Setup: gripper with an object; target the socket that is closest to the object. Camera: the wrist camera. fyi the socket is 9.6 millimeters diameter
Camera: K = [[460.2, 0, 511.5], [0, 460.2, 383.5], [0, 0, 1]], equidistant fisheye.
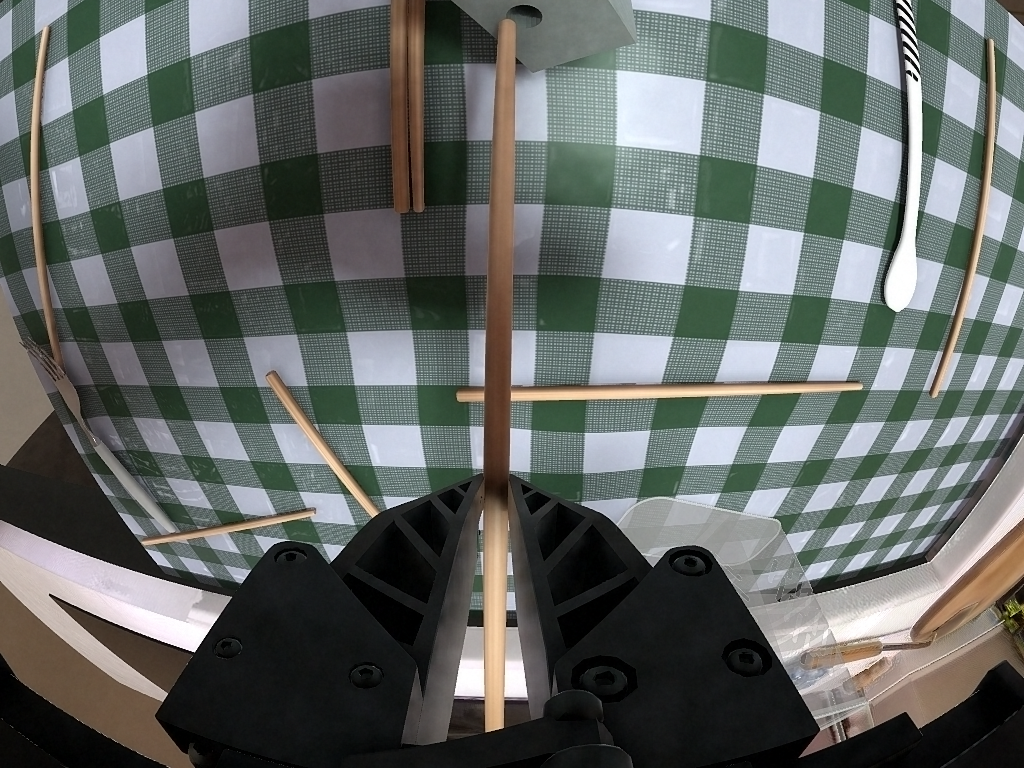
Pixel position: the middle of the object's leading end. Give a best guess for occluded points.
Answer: [507, 21]
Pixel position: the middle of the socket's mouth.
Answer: [524, 16]
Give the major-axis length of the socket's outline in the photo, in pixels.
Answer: 37
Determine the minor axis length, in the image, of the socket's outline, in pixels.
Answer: 23
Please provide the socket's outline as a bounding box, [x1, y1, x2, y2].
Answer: [505, 4, 542, 28]
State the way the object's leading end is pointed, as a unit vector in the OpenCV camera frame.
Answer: [0.02, -0.99, -0.16]
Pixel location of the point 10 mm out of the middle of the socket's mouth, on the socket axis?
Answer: [523, 42]
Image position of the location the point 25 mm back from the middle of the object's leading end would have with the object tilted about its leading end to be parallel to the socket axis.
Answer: [504, 91]
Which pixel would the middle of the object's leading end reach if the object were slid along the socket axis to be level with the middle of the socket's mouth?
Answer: [507, 16]
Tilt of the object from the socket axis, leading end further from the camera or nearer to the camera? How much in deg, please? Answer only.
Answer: 9° nearer
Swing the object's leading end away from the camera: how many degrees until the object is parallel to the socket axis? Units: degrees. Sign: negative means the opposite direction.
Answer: 9
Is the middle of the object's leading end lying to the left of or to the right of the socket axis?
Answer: left
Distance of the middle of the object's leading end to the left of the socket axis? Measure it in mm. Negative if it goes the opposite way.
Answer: 4
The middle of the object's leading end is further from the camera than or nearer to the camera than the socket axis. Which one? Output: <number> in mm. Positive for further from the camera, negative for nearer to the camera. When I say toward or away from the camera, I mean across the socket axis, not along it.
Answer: 0
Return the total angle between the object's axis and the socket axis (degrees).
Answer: 9
